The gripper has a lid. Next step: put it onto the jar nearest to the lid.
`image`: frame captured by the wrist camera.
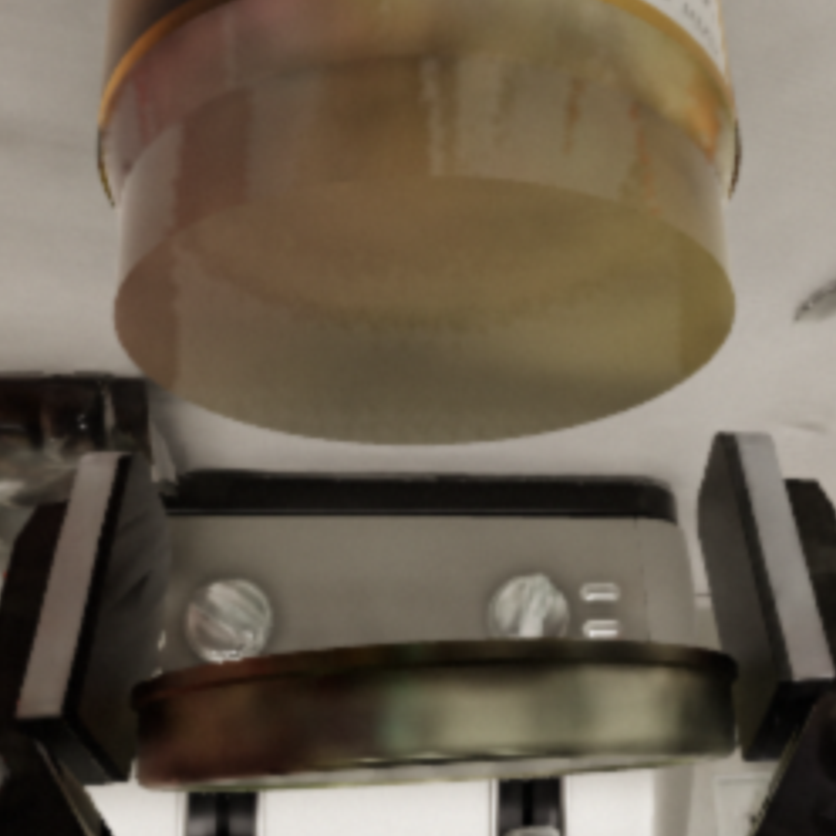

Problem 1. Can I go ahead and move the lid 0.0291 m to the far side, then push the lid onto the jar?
Not yet. That move goes the wrong way. Move the lid 0.0291 m to the near side. Then push it straight on.
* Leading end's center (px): (440, 683)
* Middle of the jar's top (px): (432, 346)
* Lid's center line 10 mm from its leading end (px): (443, 763)
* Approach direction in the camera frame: [-0.06, -0.95, 0.30]
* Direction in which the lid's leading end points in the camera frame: [-0.06, -0.96, 0.29]
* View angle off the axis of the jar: 65°
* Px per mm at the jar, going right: 8.9
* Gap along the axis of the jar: 0.0340 m
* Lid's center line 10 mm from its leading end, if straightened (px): (443, 763)
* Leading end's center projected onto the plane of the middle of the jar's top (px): (432, 434)
